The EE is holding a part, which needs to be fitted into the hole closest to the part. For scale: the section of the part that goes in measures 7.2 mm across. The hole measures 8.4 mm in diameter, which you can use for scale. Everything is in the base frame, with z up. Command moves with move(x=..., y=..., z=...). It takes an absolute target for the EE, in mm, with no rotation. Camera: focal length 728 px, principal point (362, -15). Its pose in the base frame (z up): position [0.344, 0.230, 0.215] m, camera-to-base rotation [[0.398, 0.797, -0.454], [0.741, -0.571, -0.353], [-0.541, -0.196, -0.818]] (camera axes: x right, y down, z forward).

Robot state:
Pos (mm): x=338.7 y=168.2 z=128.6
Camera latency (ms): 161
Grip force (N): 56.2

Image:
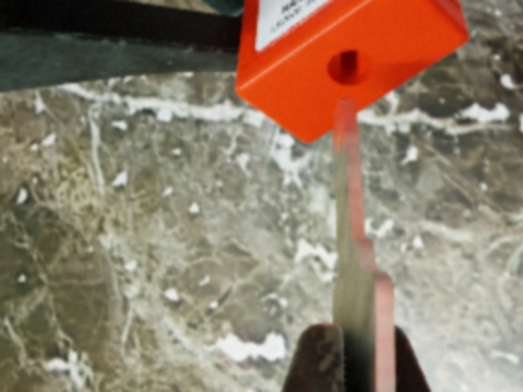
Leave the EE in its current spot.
move(x=338.7, y=168.2, z=128.6)
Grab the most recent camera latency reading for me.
161 ms
